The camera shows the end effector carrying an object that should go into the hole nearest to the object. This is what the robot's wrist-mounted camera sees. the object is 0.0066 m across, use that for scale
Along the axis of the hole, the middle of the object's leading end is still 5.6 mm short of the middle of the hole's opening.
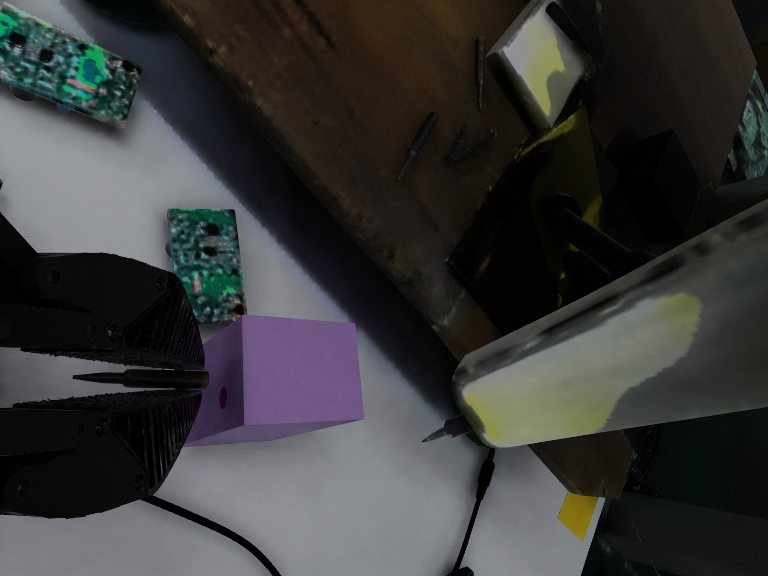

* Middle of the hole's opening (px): [223, 397]
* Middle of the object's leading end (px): [206, 380]
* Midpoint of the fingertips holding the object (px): [191, 379]
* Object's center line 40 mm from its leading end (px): [88, 377]
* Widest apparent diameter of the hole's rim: 20 px
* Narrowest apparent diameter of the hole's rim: 7 px
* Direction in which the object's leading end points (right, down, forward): [0.80, 0.13, 0.58]
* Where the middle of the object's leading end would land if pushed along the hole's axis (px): [220, 380]
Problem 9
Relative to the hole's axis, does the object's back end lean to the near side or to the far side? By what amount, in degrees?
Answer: 0°
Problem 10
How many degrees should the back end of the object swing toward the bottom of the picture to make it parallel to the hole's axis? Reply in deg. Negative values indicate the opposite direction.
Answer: 1
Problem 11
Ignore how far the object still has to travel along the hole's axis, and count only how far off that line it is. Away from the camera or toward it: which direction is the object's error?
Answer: Away from the camera.
